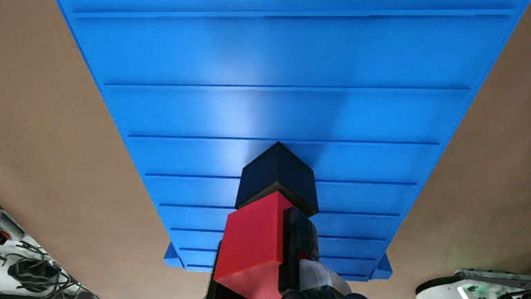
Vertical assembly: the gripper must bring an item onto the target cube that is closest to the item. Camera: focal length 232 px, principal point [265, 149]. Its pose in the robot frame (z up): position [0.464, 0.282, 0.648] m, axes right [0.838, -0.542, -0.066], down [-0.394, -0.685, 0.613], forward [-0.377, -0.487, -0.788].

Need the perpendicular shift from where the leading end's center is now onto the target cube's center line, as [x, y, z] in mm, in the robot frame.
[3.1, -0.1, 0.0]

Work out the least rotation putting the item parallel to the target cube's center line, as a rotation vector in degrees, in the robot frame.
[0, 0, 0]

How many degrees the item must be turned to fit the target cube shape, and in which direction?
7° counterclockwise

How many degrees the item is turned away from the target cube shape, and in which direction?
7° clockwise

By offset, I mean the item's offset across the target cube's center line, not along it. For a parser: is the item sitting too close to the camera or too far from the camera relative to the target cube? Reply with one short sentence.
It is too far from the camera.

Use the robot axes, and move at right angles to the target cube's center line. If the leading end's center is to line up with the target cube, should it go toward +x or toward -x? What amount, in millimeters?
+x, 3.1 mm

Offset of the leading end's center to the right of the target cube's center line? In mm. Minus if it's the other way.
-2.6

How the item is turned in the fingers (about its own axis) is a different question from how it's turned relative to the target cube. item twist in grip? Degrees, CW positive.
+2°
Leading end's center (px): [271, 219]
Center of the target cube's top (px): [276, 210]
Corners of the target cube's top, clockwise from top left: [233, 208], [277, 179], [320, 212], [275, 235]
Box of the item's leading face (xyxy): [227, 189, 314, 243]
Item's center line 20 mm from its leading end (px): [269, 253]
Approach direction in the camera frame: [0.07, -0.61, 0.79]
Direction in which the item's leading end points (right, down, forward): [0.06, -0.61, 0.79]
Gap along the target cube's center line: 5.1 mm
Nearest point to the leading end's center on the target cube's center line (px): [276, 218]
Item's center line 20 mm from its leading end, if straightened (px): [269, 253]
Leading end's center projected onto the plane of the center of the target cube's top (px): [271, 212]
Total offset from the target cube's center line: 3.1 mm
